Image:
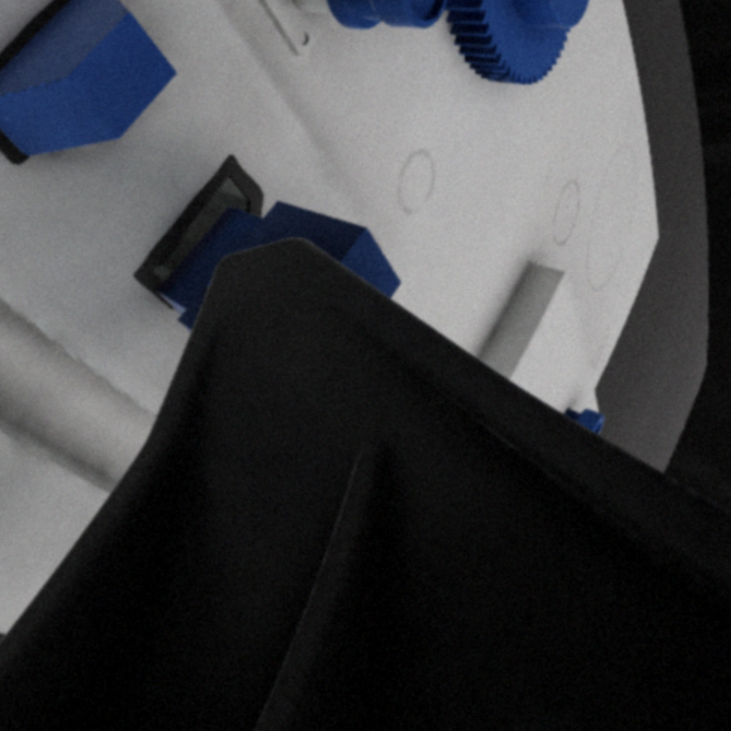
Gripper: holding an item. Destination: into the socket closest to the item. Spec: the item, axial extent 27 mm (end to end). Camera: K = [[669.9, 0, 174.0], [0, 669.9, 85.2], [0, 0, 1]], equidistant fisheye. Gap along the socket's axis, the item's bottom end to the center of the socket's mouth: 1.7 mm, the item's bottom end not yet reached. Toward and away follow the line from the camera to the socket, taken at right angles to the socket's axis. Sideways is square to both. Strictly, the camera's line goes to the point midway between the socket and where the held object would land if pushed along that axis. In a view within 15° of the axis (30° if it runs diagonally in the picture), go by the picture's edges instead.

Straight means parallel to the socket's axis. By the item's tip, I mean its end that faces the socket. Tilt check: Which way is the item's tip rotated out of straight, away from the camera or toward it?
The tip is rotated 3° away from the camera.
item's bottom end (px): (207, 263)
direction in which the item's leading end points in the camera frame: [-0.53, -0.07, 0.85]
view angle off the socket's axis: 42°
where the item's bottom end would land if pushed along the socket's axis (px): (200, 260)
